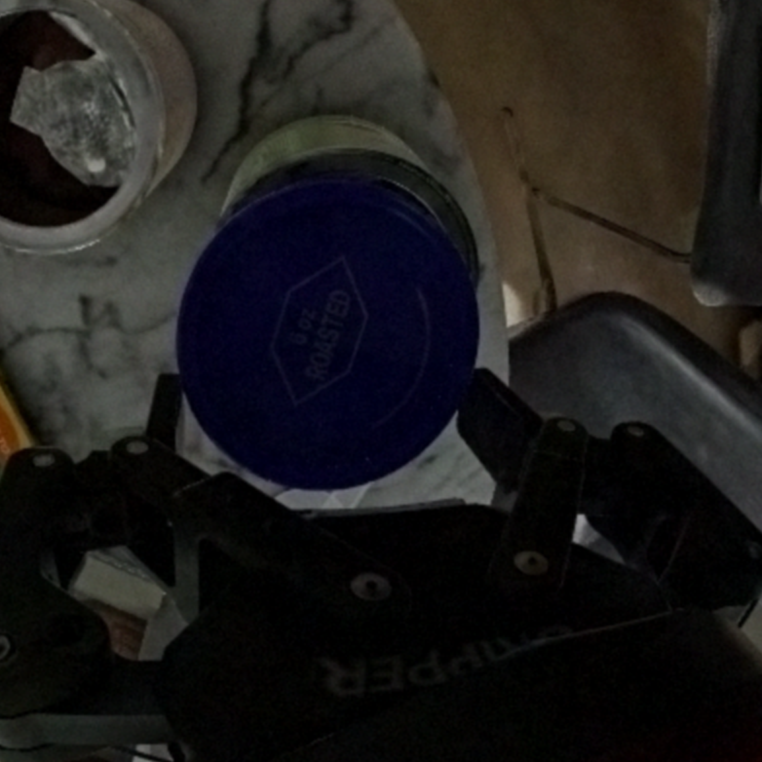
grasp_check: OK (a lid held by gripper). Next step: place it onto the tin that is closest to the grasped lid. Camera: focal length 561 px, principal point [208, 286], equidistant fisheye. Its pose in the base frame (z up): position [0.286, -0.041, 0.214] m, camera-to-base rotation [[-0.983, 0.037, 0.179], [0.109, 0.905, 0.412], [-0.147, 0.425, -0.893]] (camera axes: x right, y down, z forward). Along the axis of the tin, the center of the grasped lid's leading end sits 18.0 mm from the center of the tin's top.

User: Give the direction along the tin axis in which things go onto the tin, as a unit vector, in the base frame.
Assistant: [0.00, 0.00, -1.00]
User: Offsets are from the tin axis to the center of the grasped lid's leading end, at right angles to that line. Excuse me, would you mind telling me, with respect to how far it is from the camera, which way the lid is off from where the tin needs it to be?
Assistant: Too far from the camera
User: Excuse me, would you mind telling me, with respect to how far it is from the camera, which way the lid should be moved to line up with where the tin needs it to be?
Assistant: Nearer the camera
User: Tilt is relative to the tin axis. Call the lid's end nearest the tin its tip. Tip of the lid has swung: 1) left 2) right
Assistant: 1
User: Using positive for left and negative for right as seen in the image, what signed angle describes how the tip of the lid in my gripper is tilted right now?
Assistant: 15°
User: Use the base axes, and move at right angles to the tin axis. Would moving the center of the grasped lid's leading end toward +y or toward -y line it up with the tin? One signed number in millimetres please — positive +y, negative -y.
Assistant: -7
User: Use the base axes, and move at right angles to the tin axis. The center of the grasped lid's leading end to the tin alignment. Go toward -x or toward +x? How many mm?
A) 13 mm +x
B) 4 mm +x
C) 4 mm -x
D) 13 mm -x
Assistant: C
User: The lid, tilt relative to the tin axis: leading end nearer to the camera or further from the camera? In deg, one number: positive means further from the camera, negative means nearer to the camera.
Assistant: 19
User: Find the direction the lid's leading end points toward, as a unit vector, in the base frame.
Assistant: [0.22, 0.34, -0.92]
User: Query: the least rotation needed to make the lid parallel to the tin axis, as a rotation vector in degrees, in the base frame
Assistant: [-20, 13, 0]
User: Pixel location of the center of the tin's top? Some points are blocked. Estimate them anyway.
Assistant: [343, 287]
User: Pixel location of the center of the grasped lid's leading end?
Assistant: [332, 338]
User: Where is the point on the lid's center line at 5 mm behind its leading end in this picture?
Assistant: [337, 341]
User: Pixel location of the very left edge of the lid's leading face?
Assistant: [177, 364]
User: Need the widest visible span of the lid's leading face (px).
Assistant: 306 px
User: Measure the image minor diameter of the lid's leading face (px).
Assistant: 289 px
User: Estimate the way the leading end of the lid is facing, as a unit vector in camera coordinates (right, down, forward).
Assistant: [-0.04, -0.07, 1.00]
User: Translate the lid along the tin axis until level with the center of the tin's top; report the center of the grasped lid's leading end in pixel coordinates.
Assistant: [330, 309]
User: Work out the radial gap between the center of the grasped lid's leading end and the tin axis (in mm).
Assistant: 8 mm
